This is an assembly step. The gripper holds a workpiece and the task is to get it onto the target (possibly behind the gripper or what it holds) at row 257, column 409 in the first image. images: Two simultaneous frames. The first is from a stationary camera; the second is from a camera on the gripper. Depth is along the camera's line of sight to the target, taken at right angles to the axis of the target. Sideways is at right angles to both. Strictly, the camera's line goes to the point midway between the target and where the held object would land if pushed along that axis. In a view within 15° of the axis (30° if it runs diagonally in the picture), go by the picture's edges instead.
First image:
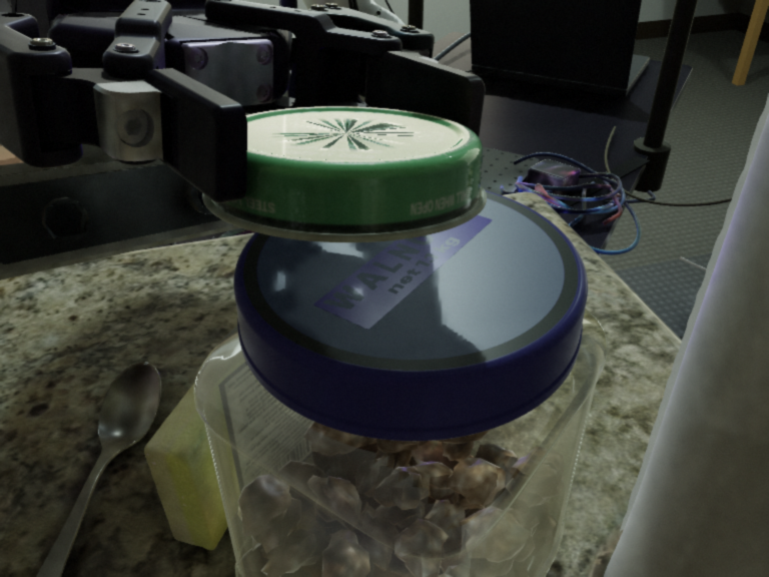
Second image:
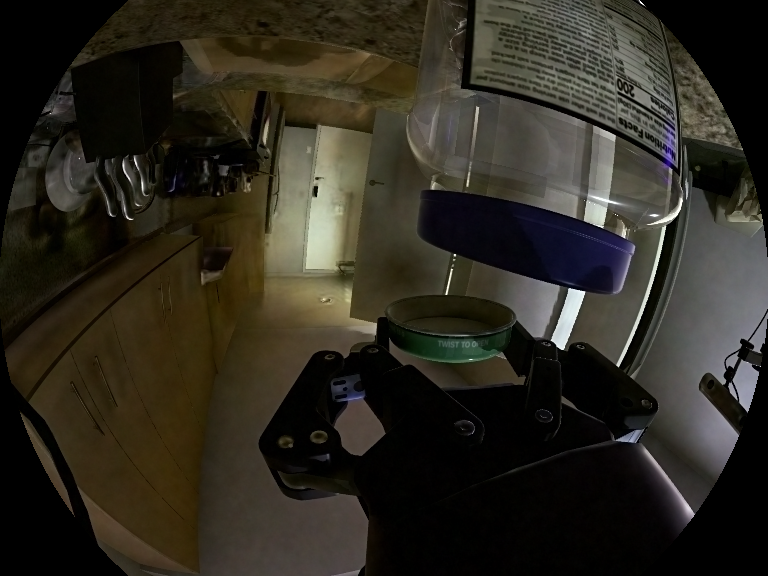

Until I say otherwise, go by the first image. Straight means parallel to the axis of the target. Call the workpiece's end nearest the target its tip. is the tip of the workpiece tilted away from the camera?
no

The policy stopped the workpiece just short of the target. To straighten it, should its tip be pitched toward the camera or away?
Its tip should be pitched away from the camera.

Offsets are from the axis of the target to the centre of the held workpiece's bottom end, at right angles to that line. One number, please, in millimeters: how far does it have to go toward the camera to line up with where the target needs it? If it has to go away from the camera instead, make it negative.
-24.1 mm

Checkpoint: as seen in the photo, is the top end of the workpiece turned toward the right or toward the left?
right

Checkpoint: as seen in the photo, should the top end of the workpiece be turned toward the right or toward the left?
left

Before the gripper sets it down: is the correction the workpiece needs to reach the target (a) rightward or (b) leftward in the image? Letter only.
a

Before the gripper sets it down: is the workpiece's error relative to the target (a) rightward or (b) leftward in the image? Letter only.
b

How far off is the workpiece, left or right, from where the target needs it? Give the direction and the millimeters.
18.5 mm left
